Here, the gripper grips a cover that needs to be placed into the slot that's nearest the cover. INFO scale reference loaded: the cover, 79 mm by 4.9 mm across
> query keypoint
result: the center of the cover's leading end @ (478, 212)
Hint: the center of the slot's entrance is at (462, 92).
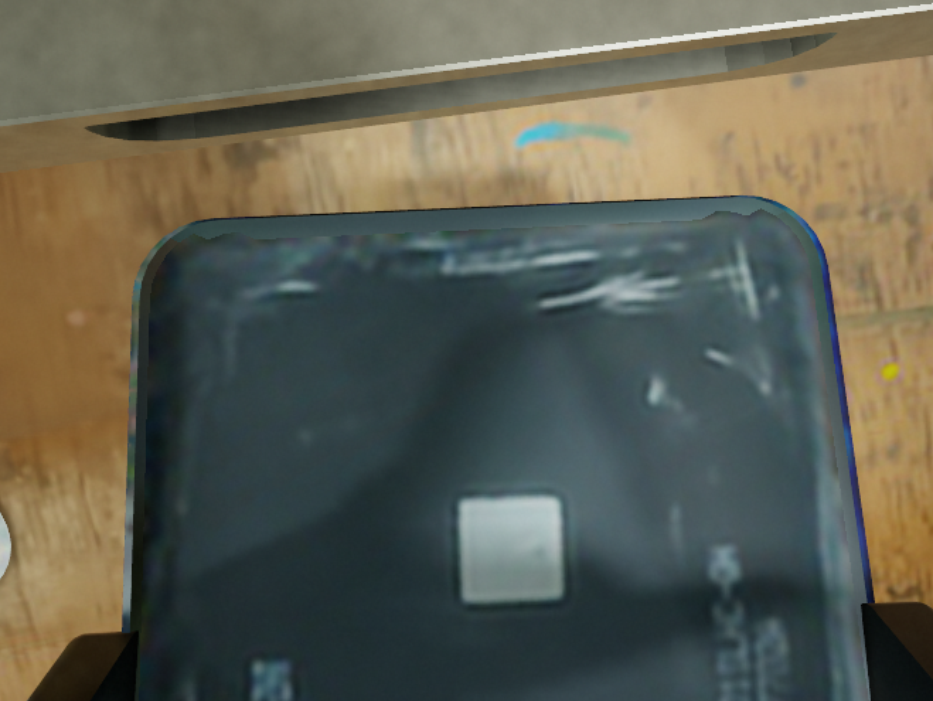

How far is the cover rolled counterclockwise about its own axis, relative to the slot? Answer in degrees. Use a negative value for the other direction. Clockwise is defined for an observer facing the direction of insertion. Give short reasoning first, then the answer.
Across its leading end, its midline runs from (186, 224) to (766, 199)
Matched to the slot, that would run from (188, 226) to (768, 197)
So it's rolled about 1° clockwise
Answer: -1
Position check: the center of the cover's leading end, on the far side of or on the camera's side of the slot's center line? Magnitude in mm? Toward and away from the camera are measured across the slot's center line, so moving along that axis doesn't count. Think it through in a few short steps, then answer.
Leading end at (478, 212), slot at (462, 92)
Gap along the axis ≈ 13.9 mm
Pushed straight in, it lands at (463, 96)
Its miss has a component of 3.7 px away from the camera
Scale that way ≈ 2.4 px/mm
Offset = 3.7 / 2.4 = 1.5 mm
Answer: 1.5 mm to the far side
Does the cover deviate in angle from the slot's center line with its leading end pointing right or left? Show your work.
Leading end at (478, 212)
30 mm back along its center line: (492, 471)
If it were straight, that would be at (512, 468)
The difference has a component of 19.5 px left
At about 8.88 px/mm, that's 19.5 / 8.88 = 2.2 mm
Its tail end leans asin(2.2 / 30) = 4° that way, so its leading end points right
Answer: Right
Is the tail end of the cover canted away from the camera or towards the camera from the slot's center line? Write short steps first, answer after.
If it were straight, the cover would be seen about 81° from end-on
It's seen about 72° from end-on
Its tail end leans 81 - 72 = 9° towards the camera, so its leading end points away from the camera
Answer: Towards
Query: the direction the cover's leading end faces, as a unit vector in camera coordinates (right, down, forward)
[-0.05, -0.97, 0.23]
